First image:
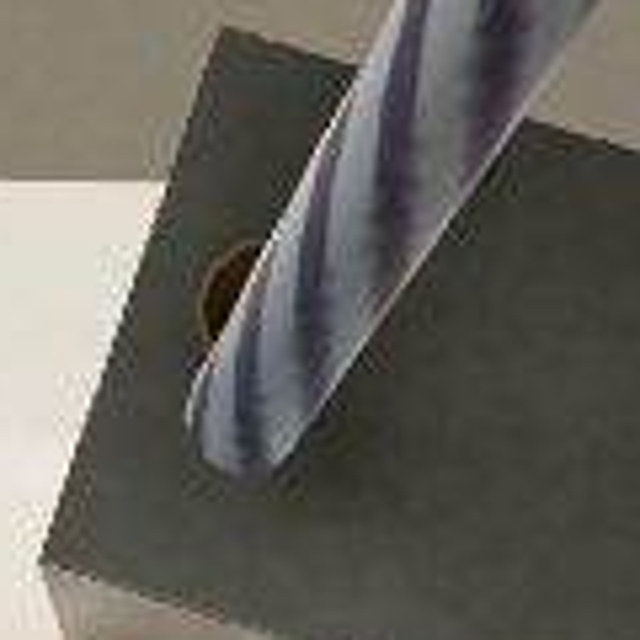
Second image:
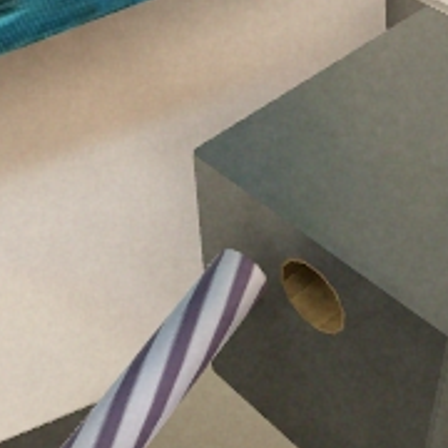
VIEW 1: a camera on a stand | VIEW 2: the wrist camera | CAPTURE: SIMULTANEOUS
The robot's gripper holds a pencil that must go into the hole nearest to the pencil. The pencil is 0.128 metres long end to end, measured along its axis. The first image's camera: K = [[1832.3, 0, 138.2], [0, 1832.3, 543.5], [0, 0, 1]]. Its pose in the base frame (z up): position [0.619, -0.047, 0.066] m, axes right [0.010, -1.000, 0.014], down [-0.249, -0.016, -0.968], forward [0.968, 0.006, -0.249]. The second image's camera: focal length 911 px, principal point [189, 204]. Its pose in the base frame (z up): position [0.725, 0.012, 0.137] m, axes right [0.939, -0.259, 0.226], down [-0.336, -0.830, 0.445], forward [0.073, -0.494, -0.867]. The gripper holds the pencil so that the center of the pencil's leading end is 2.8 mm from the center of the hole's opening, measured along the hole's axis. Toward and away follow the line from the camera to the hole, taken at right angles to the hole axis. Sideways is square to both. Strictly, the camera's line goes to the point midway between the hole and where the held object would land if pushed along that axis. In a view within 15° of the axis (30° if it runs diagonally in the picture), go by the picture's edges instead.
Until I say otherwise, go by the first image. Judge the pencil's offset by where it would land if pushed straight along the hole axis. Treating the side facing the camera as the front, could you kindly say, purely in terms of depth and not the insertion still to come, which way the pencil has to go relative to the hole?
Toward the back
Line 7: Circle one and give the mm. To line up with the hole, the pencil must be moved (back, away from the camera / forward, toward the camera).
Back, away from the camera, 8.9 mm
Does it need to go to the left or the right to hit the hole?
right
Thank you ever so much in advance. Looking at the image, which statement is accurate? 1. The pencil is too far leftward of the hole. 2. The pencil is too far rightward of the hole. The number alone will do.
1
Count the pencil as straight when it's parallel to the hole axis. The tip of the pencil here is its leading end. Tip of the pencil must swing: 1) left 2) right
2
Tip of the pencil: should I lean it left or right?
Right.
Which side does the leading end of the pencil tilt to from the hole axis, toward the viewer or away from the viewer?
Toward
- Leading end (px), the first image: [239, 422]
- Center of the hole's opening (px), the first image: [276, 311]
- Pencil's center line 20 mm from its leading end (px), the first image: [326, 279]
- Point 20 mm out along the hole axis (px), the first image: [301, 204]
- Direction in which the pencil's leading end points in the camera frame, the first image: [-0.19, 0.34, 0.92]
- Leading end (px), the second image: [243, 268]
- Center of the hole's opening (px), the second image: [311, 296]
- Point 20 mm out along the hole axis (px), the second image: [184, 393]
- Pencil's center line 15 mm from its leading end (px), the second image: [172, 359]
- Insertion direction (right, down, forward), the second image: [0.76, -0.49, 0.43]
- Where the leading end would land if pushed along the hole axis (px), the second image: [260, 257]
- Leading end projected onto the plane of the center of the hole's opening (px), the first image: [237, 433]
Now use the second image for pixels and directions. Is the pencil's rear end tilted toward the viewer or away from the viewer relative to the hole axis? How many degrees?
0 degrees
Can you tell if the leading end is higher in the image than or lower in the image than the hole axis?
Higher
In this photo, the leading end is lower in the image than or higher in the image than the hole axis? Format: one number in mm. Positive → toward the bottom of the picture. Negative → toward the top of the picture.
-7.6
